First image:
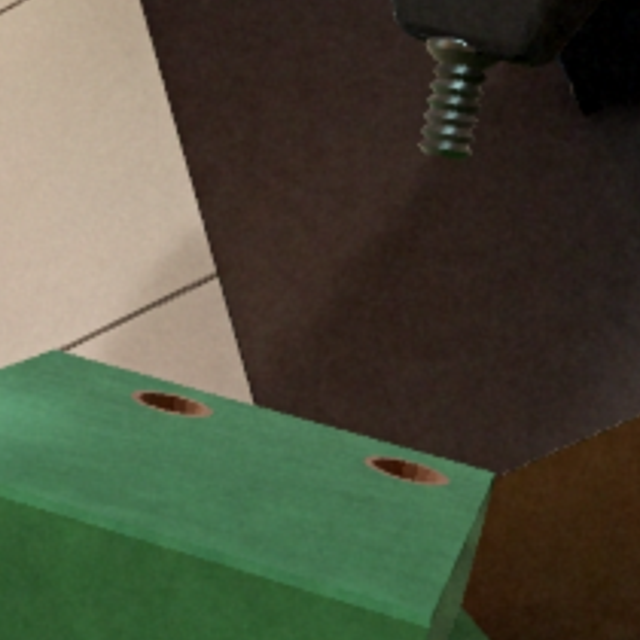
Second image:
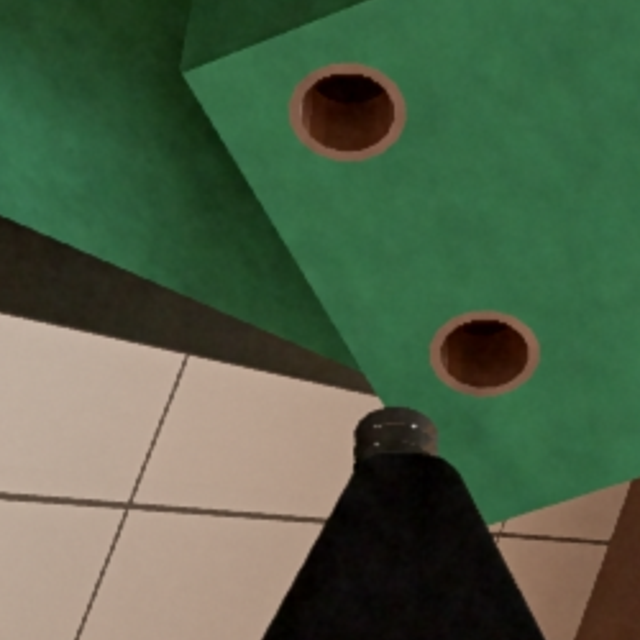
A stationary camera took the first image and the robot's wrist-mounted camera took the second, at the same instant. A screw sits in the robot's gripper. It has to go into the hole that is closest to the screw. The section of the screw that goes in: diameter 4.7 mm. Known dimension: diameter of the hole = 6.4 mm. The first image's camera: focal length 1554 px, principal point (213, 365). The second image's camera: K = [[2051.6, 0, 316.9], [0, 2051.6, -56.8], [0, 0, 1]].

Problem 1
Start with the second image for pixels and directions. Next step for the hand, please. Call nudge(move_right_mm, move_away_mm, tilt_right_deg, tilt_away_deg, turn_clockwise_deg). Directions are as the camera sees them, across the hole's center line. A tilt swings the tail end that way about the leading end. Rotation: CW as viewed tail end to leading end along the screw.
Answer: nudge(-3.7, -2.0, 0, -4, 0)
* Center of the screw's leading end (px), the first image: (443, 156)
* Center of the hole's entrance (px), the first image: (406, 470)
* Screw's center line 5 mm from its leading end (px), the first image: (455, 99)
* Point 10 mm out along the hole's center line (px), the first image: (433, 366)
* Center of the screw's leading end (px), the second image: (396, 428)
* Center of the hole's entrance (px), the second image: (347, 112)
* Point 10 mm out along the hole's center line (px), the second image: (342, 200)
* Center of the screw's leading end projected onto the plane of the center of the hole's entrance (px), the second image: (399, 139)
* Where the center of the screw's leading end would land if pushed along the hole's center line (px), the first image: (366, 465)
